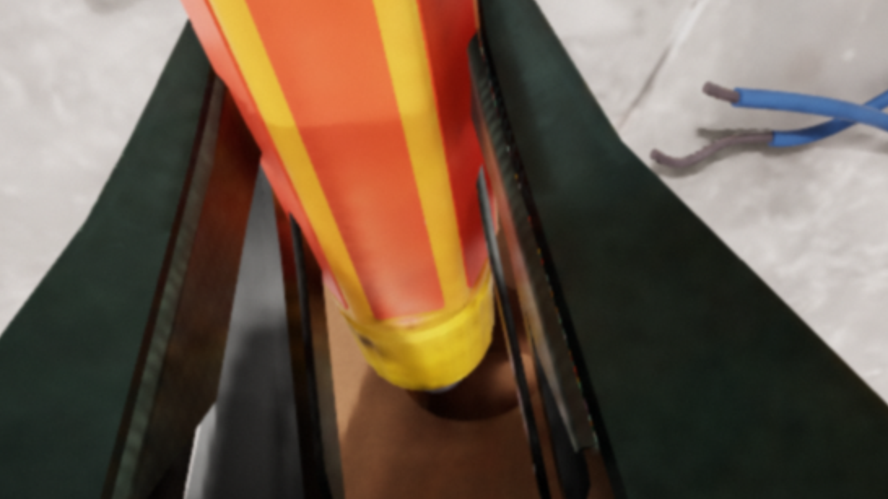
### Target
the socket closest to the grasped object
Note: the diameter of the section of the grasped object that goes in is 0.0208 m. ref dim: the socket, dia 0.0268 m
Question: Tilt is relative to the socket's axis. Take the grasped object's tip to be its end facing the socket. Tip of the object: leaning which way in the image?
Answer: Left
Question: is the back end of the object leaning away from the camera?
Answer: no
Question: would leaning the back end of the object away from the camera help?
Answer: yes
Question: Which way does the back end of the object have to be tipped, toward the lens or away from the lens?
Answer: Away from the lens
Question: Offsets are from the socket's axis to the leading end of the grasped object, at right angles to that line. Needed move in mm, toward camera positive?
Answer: -1.3 mm
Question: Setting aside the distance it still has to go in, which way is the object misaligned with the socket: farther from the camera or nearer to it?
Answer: Nearer
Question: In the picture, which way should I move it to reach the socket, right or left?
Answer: right
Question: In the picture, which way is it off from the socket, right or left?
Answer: left
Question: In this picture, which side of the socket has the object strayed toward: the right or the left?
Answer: It has strayed toward the left.
